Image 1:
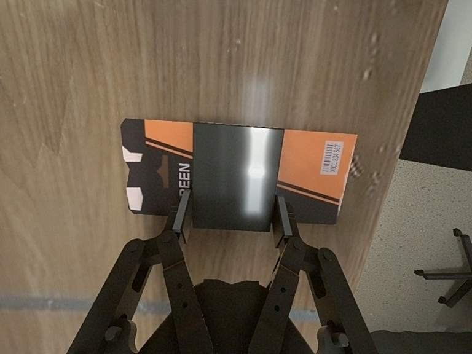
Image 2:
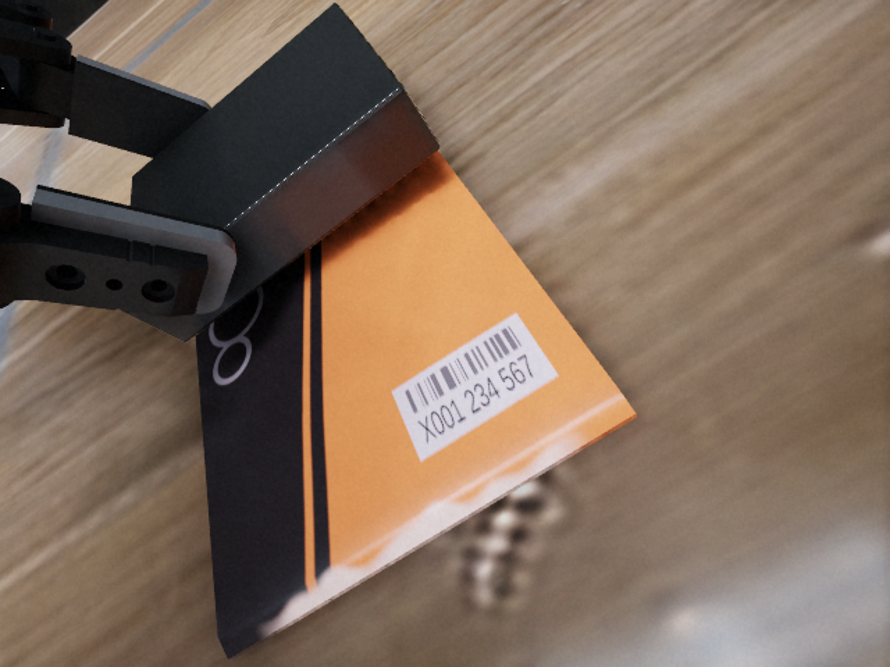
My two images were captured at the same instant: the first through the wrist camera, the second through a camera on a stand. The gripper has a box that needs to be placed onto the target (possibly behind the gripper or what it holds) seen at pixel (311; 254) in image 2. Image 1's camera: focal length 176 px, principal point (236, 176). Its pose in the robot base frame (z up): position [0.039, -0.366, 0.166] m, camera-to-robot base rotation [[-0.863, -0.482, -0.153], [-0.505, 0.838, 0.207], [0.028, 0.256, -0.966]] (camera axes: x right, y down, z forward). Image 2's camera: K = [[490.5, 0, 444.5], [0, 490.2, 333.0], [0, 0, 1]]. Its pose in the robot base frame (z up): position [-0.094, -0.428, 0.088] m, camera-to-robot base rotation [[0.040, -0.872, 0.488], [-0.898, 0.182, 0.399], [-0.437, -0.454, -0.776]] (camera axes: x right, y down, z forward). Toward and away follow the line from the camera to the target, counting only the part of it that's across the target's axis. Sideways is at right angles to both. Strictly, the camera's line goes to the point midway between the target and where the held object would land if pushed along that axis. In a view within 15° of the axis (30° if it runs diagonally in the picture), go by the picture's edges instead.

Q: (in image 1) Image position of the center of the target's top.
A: (261, 178)
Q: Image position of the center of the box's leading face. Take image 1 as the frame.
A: (234, 176)
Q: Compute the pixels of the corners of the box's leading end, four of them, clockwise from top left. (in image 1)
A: (197, 121), (278, 128), (266, 221), (196, 217)
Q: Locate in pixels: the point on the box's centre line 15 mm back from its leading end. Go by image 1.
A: (235, 181)
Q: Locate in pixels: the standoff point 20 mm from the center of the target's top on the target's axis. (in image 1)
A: (265, 184)
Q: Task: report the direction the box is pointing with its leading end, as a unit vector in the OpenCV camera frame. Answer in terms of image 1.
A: [-0.02, -0.28, 0.96]
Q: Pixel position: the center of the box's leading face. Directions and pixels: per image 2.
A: (287, 186)
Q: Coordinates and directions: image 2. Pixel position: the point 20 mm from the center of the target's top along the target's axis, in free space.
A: (260, 208)
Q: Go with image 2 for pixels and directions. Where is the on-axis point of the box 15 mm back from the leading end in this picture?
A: (249, 150)
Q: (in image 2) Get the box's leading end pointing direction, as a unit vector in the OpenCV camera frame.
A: [0.46, 0.45, 0.77]
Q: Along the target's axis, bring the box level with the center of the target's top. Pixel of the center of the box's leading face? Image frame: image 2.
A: (301, 201)
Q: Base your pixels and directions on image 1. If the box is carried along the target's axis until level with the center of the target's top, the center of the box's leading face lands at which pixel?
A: (234, 174)
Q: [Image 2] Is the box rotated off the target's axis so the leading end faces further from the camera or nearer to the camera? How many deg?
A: nearer, 1°
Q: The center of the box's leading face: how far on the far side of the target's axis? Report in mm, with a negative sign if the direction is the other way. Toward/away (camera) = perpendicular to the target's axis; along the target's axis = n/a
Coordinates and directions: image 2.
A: 24
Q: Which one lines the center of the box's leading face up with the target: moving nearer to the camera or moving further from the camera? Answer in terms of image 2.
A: nearer
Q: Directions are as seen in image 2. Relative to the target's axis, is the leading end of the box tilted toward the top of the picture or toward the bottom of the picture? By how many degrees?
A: up, 1°
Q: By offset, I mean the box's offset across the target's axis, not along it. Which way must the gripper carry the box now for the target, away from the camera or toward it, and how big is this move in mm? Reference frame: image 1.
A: Away from the camera, 13 mm.
